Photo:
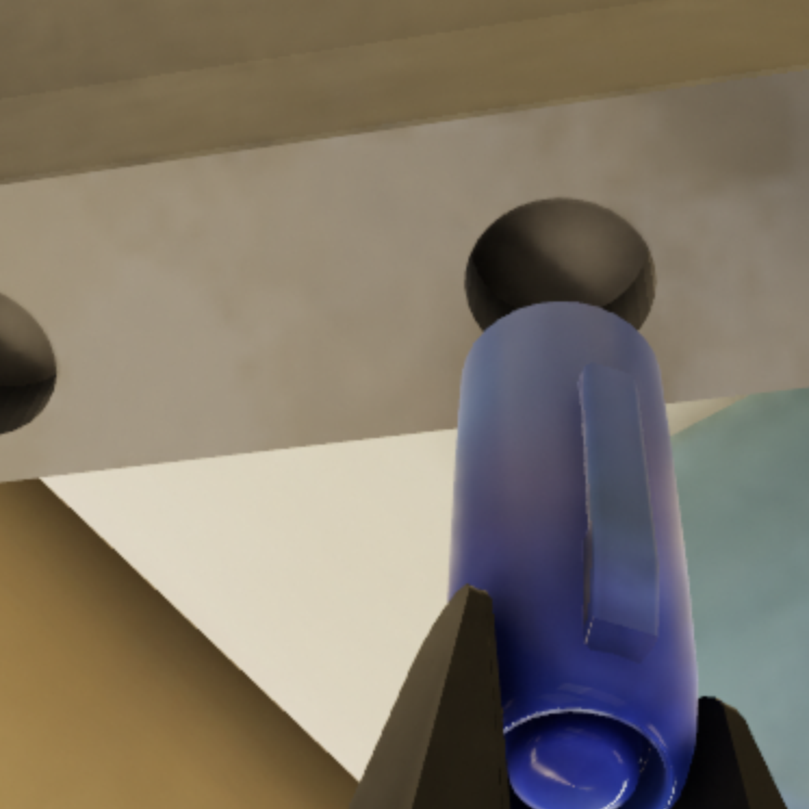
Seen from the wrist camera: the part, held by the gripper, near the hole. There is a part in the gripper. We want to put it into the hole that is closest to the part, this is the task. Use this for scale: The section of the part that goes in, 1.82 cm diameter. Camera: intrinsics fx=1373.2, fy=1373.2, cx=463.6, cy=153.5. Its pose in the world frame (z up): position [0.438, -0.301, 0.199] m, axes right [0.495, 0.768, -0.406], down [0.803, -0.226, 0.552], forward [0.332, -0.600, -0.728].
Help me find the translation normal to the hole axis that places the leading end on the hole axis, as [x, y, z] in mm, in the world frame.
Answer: [6.6, -2.6, 1.2]

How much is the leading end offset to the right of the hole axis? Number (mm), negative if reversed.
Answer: -0.3
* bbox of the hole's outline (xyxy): [464, 197, 656, 366]
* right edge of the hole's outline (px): (656, 281)

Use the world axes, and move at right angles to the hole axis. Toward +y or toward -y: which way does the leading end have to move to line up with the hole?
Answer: -y
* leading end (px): (560, 384)
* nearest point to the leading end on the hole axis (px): (566, 449)
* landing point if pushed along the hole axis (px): (555, 228)
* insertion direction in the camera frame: [0.04, -0.41, 0.91]

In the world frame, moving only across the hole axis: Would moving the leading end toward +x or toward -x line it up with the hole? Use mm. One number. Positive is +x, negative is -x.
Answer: 6.6
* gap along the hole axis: 31.3 mm

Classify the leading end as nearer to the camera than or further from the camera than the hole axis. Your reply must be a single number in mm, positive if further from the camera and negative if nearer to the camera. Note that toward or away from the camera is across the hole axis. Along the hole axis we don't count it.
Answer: -7.2

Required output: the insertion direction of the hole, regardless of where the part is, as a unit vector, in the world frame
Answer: [0.00, -0.42, -0.91]
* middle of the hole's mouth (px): (560, 284)
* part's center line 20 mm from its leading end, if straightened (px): (566, 527)
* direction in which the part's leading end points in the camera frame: [0.04, -0.41, 0.91]

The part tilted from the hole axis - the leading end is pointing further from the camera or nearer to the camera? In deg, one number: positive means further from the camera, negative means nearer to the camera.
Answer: -0.2
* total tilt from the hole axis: 0.2°
